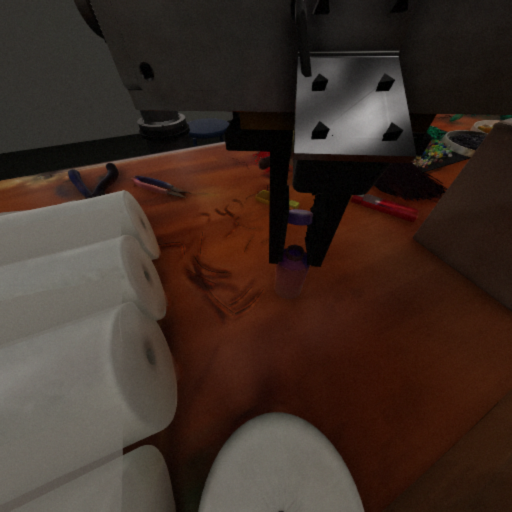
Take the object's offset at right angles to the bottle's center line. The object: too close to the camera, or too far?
Too far

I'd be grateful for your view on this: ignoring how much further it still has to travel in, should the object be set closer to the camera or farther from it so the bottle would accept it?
closer

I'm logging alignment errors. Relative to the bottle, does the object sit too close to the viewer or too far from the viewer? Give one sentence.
It sits too far from the viewer.

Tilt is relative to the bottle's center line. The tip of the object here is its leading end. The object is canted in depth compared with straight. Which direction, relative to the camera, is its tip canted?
Toward the camera

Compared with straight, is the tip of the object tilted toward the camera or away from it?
The tip is tilted 22° toward the camera.

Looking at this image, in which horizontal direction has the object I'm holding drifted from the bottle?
To the left.

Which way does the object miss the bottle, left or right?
left
